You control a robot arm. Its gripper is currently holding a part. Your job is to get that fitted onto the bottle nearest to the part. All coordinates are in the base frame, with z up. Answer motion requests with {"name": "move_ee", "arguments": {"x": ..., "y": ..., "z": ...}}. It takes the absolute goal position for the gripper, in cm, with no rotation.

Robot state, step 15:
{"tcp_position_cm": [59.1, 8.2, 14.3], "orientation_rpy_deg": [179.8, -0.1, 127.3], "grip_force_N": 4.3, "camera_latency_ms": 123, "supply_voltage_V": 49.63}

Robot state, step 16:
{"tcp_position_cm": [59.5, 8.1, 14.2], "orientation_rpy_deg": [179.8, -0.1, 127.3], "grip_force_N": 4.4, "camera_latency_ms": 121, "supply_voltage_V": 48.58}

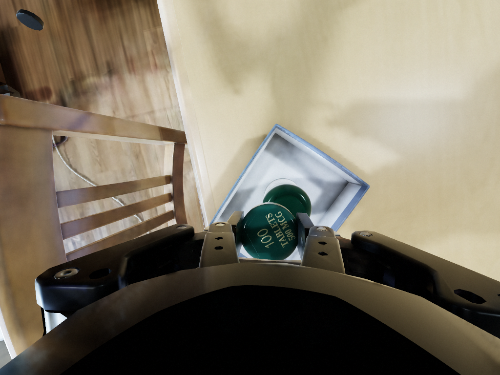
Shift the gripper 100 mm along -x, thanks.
{"name": "move_ee", "arguments": {"x": 49.5, "y": 8.1, "z": 14.2}}
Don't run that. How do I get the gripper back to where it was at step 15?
{"name": "move_ee", "arguments": {"x": 59.1, "y": 8.2, "z": 14.3}}
